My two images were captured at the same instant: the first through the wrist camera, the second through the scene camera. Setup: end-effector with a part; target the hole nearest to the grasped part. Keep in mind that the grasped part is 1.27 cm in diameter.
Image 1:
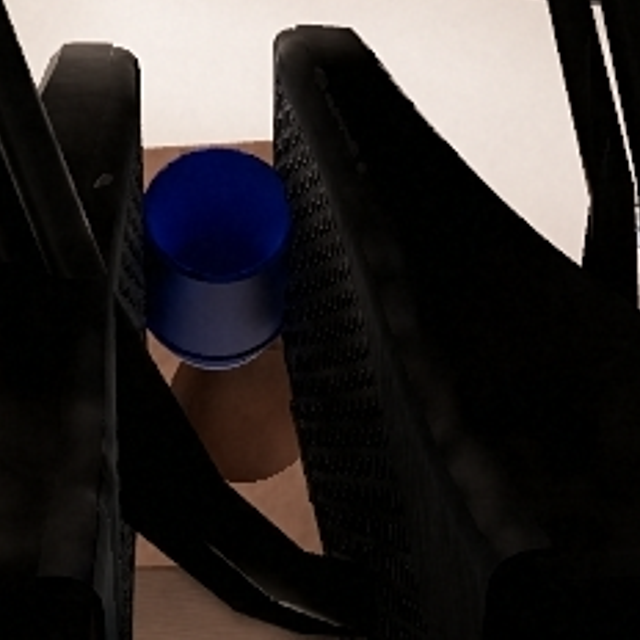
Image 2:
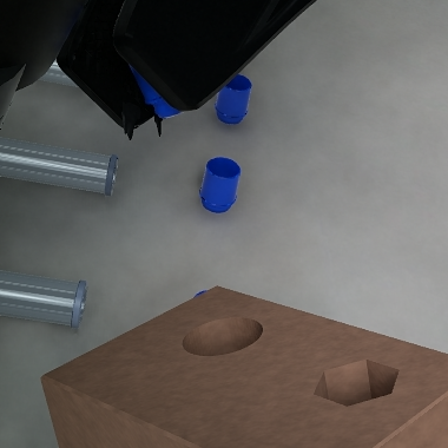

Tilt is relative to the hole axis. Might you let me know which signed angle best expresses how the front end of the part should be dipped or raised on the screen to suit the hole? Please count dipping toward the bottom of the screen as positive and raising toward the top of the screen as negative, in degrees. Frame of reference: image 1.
-9°
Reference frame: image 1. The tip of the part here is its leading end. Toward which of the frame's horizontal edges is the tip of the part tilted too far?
Toward the bottom edge
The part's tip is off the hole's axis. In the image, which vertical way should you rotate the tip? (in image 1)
Up
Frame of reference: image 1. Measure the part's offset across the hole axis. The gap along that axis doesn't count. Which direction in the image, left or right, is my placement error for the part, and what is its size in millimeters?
Right, 6.2 mm
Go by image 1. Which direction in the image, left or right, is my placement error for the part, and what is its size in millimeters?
Right, 6.2 mm
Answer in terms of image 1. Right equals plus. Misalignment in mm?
6.2 mm
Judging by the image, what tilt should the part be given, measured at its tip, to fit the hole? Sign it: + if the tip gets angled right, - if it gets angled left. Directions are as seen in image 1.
12°
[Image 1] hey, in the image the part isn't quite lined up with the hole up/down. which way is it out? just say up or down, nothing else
down
